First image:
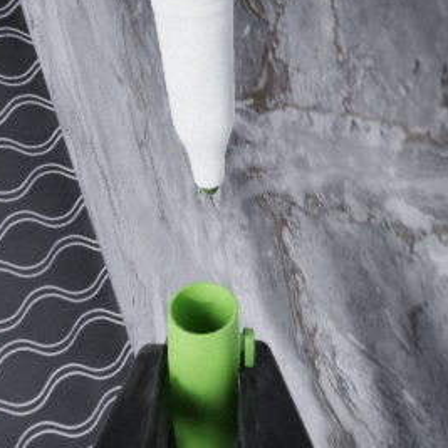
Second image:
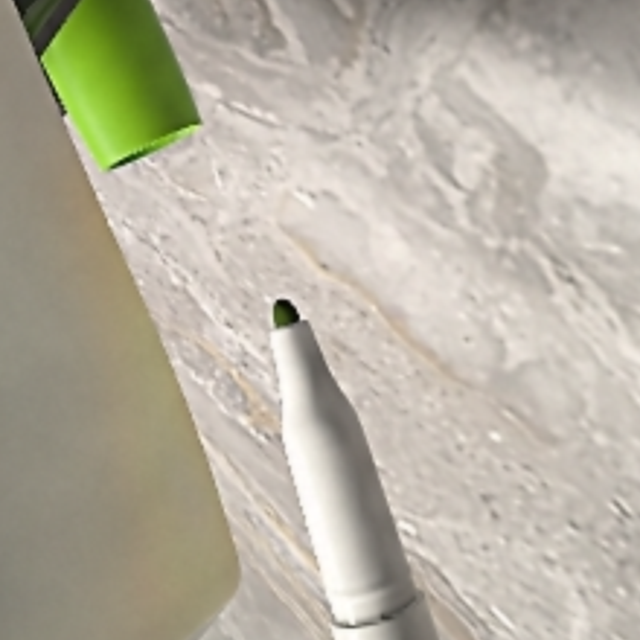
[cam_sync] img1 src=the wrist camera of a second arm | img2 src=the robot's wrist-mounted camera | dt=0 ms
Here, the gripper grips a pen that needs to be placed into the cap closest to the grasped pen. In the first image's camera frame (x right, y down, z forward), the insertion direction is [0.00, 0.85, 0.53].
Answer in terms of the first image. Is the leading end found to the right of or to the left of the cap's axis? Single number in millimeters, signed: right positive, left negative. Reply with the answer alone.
2

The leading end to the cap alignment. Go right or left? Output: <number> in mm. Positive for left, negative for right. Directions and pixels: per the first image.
2

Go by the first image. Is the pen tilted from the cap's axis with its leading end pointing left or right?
Right

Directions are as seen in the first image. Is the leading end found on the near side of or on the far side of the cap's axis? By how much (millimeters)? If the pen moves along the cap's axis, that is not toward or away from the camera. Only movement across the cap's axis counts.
Far side, 5 mm

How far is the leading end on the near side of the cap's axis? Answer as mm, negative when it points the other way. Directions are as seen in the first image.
-5

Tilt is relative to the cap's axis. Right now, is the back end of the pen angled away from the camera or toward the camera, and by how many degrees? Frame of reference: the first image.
Toward the camera, 7.4 degrees

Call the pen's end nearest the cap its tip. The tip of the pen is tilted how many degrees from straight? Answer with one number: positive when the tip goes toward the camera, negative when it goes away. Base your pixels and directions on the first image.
-7.4°
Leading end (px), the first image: [210, 193]
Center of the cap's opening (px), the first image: [203, 307]
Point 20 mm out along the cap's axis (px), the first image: [199, 205]
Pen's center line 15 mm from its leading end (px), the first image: [202, 108]
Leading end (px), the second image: [280, 298]
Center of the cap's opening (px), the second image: [152, 148]
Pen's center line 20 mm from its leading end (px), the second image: [340, 490]
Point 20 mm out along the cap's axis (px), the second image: [242, 333]
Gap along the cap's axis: 18 mm
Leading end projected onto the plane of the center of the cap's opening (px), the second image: [197, 126]
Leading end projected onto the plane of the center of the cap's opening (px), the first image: [212, 285]

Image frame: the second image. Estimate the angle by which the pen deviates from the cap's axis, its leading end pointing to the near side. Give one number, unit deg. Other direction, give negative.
-0.6

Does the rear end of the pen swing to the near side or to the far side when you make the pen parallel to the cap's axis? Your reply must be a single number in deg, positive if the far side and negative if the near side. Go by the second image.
0.6
